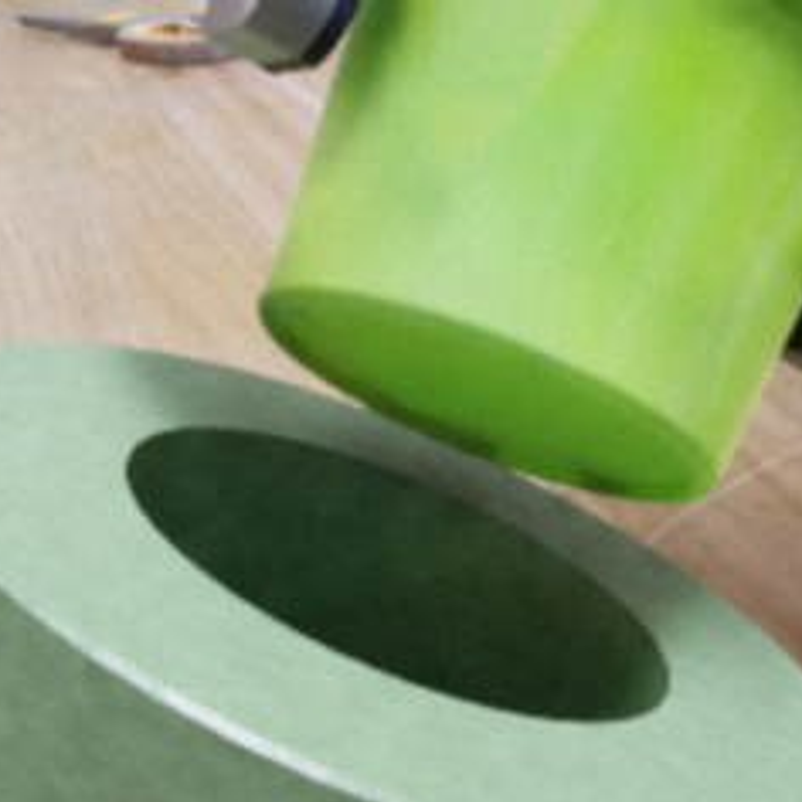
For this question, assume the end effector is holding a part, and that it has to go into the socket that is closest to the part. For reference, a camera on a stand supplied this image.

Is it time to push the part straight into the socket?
Not yet. Tilt the part's rear end 27° closer to the camera, pivoting on its leading end. Shift the part 7.6 mm closer to the camera. Then slide it straight in.
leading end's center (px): [481, 406]
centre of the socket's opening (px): [402, 561]
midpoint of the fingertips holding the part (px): [574, 169]
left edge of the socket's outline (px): [137, 443]
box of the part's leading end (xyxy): [254, 293, 716, 505]
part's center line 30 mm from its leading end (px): [612, 80]
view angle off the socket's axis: 71°
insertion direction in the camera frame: [-0.37, 0.86, 0.36]
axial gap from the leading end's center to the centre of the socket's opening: 12.4 mm
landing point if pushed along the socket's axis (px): [422, 538]
